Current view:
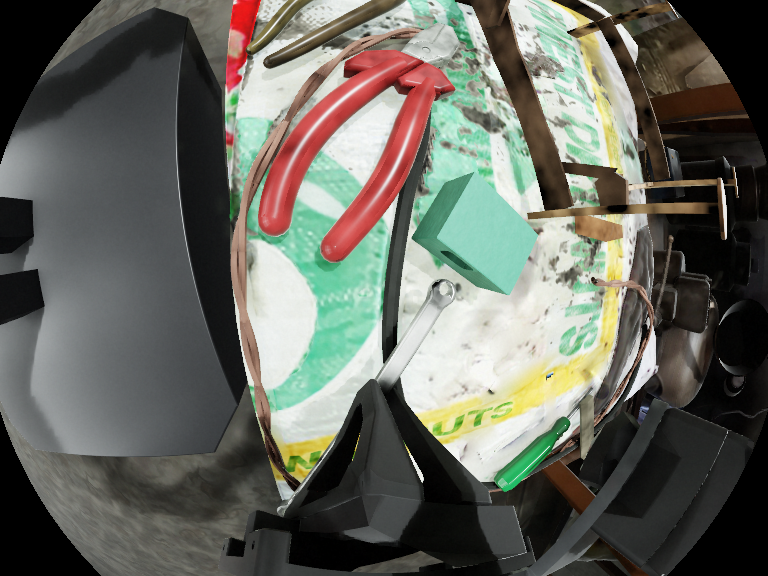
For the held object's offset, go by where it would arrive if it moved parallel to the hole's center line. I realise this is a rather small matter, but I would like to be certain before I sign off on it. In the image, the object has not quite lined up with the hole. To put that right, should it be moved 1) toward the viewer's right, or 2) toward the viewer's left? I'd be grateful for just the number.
2

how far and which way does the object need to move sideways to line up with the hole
2 mm left

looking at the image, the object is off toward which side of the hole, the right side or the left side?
the right side

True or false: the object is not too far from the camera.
True

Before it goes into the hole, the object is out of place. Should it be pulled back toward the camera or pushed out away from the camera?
Pushed out
